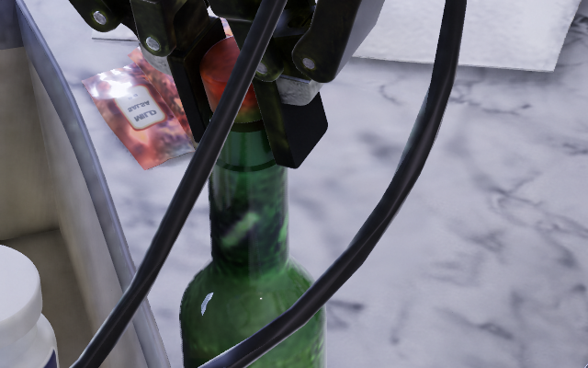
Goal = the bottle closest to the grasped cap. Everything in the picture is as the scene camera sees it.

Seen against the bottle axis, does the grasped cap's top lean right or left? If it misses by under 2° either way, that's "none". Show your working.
Bottom at [250, 96]
10 mm back along its center line: [243, 70]
If it were straight, that would be at [250, 68]
The difference has a component of 6.5 px left
At about 3.29 px/mm, that's 6.5 / 3.29 = 2.0 mm
Its top leans asin(2.0 / 10) = 12° that way, so its bottom points right
So: left
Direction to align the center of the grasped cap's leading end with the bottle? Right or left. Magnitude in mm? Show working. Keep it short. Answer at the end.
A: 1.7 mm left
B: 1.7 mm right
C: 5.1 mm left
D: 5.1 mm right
Bottom at [250, 96], bottle at [245, 110]
Gap along the axis ≈ 4.0 mm
Pushed straight on, it lands at [251, 106]
Its miss has a component of 5.6 px right
Scale that way ≈ 3.25 px/mm
Offset = 5.6 / 3.25 = 1.7 mm
So: A
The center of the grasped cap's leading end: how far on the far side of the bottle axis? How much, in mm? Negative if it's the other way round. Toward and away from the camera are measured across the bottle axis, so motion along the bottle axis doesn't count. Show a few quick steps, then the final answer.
Bottom at [250, 96], bottle at [245, 110]
Gap along the axis ≈ 4.0 mm
Pushed straight on, it lands at [251, 106]
Its miss has a component of 3.8 px away from the camera
Scale that way ≈ 1.88 px/mm
Offset = 3.8 / 1.88 = 2.0 mm
So: 2.0
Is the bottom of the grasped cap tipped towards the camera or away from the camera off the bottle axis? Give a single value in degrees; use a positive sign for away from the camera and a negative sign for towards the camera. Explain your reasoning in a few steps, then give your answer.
If it were straight, the grasped cap would be seen about 55° from end-on
It's seen about 52° from end-on
Its top leans 55 - 52 = 3° towards the camera, so its bottom points away from the camera
So: 3
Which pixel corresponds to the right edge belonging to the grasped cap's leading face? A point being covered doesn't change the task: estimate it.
[292, 88]
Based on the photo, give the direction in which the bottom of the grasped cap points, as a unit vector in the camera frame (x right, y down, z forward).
[0.21, 0.73, 0.65]
